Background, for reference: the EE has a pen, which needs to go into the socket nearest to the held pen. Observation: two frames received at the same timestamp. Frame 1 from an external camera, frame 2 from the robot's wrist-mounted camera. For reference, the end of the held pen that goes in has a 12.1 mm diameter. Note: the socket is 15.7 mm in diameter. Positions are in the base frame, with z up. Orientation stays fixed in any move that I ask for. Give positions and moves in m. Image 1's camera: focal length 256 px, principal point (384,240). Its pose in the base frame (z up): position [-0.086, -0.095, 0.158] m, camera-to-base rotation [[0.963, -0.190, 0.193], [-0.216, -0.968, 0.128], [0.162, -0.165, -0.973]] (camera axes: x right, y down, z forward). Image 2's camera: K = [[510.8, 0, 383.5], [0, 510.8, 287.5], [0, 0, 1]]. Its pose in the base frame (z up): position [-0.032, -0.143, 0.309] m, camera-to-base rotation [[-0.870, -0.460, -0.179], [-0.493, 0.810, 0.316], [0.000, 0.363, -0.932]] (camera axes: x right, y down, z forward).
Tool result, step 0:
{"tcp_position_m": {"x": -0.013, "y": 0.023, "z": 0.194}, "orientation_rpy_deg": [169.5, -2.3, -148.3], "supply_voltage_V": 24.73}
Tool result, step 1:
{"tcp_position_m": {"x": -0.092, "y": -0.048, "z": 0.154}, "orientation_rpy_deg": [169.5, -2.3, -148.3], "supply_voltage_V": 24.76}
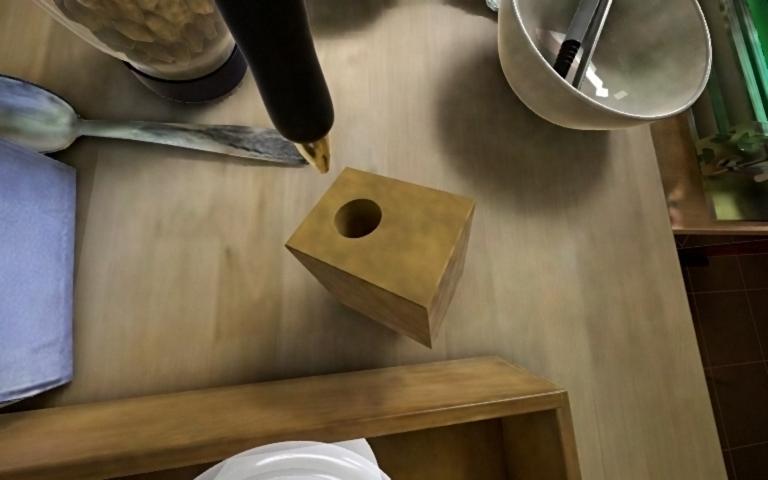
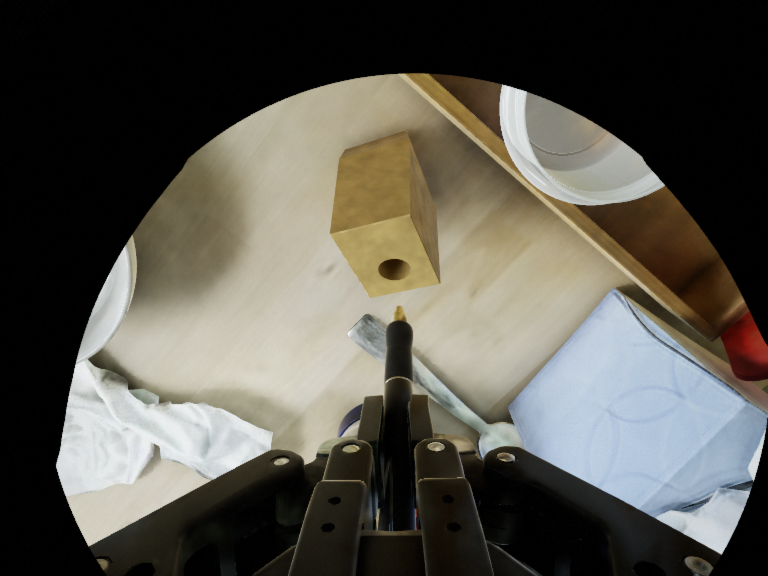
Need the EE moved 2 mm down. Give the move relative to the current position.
{"x": 0.000, "y": 0.000, "z": -0.002}

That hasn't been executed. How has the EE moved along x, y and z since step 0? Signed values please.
{"x": -0.079, "y": -0.071, "z": -0.040}
